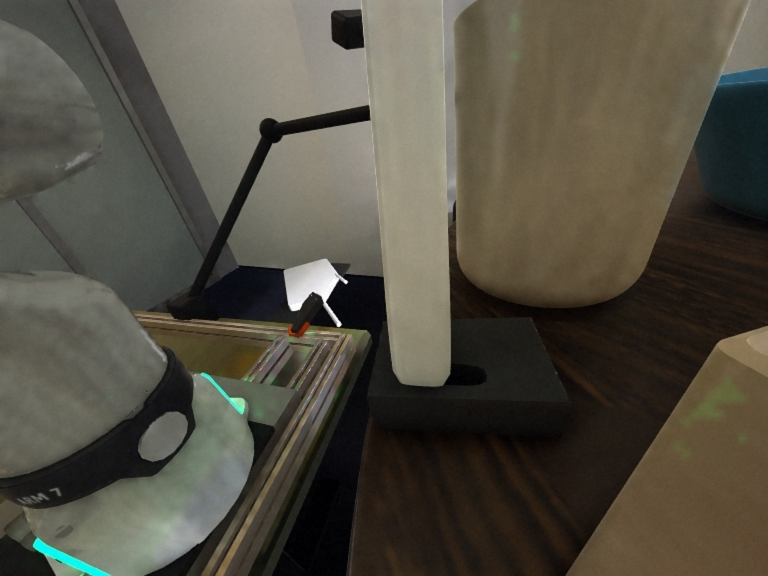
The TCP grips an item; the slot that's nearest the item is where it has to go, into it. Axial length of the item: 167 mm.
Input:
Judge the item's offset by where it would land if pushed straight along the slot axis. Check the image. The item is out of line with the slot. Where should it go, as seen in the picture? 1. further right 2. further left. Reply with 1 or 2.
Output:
1
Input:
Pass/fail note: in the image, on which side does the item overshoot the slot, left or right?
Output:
Left
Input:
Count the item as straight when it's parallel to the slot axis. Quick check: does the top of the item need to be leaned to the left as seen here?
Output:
Yes.
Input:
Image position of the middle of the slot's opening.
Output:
[449, 374]
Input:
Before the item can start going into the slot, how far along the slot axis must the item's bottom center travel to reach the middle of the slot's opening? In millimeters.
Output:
1.4 mm
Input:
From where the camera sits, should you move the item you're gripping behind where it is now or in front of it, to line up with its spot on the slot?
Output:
Behind
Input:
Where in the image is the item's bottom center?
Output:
[421, 381]
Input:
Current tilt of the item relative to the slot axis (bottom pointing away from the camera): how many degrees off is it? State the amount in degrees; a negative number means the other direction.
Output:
3
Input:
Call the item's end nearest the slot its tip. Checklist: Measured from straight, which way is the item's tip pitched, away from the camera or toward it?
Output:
The tip is pitched 3° away from the camera.
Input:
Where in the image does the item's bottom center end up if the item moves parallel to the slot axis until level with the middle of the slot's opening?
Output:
[422, 385]
